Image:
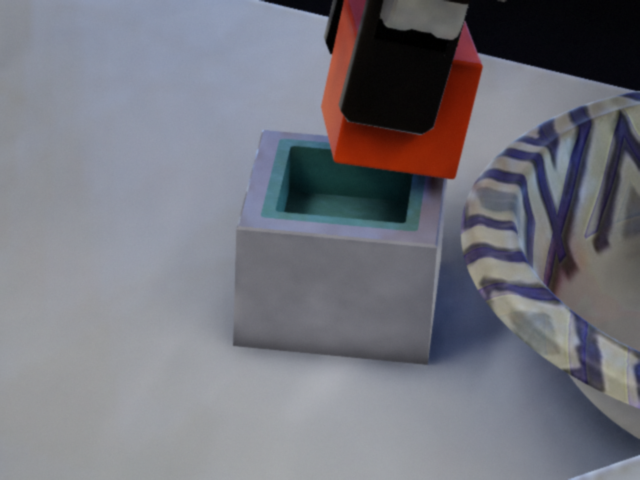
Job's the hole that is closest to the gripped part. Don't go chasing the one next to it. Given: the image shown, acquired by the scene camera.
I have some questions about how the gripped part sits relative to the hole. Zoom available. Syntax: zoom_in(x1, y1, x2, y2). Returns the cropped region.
zoom_in(200, 0, 570, 370)
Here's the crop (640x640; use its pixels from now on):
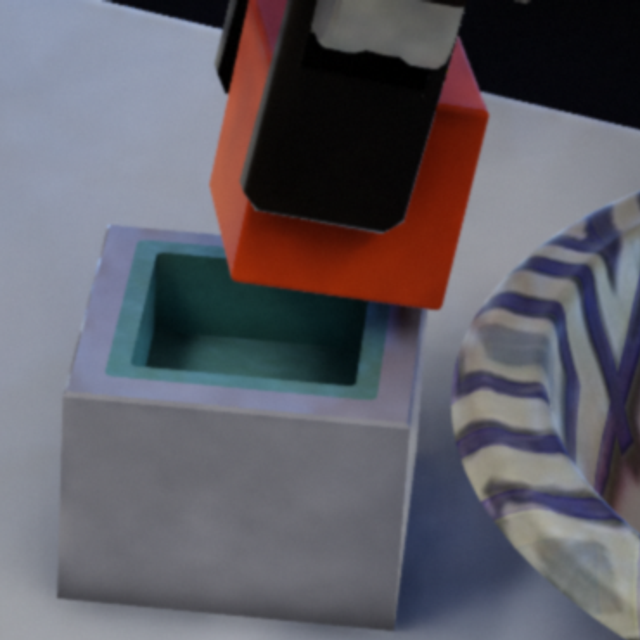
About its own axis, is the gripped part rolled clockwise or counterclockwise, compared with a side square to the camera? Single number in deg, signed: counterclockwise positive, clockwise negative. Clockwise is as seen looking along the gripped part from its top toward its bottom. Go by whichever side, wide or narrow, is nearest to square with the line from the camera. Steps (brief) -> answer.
Across its bottom, its midline runs from (218, 234) to (425, 264)
Square to the camera, that would run from (218, 223) to (426, 274)
So it's rolled about 13° counterclockwise
=> 13
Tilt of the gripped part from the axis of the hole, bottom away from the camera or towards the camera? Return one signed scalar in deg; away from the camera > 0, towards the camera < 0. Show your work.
Bottom at (322, 249)
10 mm back along its center line: (338, 184)
If it were straight, that would be at (326, 185)
The difference has a component of 3.2 px away from the camera
At about 3.57 px/mm, that's 3.2 / 3.57 = 0.9 mm
Its top leans asin(0.9 / 10) = 5° that way, so its bottom points towards the camera
=> -5
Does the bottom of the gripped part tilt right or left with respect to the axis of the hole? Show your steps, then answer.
Bottom at (322, 249)
10 mm back along its center line: (338, 184)
If it were straight, that would be at (326, 185)
The difference has a component of 11.7 px right
At about 7.36 px/mm, that's 11.7 / 7.36 = 1.6 mm
Its top leans asin(1.6 / 10) = 9° that way, so its bottom points left
=> Left
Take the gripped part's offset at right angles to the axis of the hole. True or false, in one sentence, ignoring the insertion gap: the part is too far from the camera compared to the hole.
True, it is too far from the camera.
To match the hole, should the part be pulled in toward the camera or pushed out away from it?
Pulled in
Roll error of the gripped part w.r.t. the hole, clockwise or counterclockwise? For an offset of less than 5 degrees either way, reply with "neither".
Counterclockwise
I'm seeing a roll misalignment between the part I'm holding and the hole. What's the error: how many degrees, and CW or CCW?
12° CCW
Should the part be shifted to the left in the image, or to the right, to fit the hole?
It should be shifted to the left.
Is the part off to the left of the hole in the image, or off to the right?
It's off to the right.
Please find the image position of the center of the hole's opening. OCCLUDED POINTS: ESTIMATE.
(253, 317)
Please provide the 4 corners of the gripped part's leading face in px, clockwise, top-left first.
(207, 187), (409, 216), (441, 313), (230, 283)
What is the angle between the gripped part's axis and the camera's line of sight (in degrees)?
66 degrees
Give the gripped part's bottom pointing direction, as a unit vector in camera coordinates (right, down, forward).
[-0.20, 0.87, 0.45]
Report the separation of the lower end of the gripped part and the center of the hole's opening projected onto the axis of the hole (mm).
6.3 mm
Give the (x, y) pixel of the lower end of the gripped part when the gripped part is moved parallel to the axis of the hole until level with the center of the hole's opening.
(319, 288)
